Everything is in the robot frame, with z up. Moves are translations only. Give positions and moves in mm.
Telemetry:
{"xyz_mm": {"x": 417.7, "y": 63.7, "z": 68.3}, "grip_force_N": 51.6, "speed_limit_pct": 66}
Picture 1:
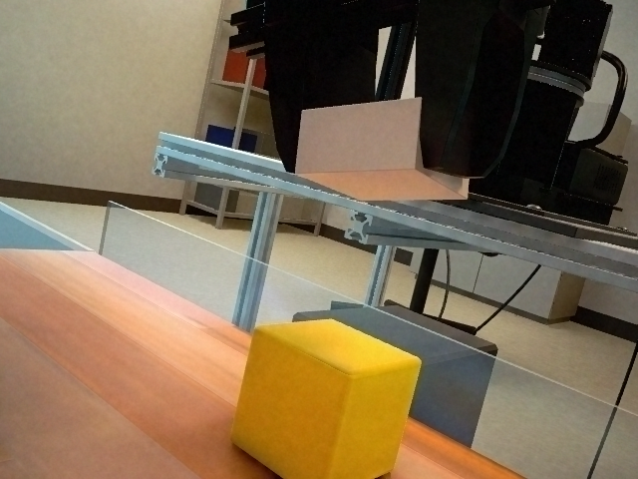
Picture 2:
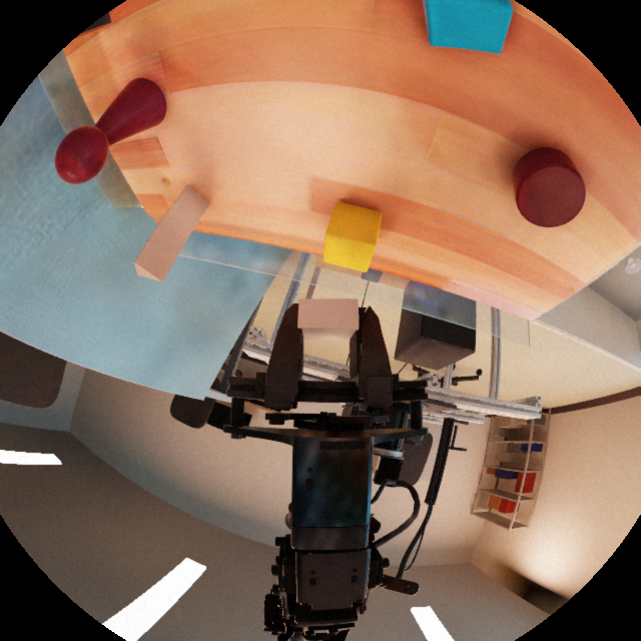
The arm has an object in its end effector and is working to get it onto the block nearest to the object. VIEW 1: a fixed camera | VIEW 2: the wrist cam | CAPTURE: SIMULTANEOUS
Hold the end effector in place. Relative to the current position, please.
{"x": 0.0, "y": 0.0, "z": 0.0}

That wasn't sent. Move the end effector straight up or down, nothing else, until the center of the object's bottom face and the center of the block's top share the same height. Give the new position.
{"x": 417.7, "y": 63.7, "z": 31.0}
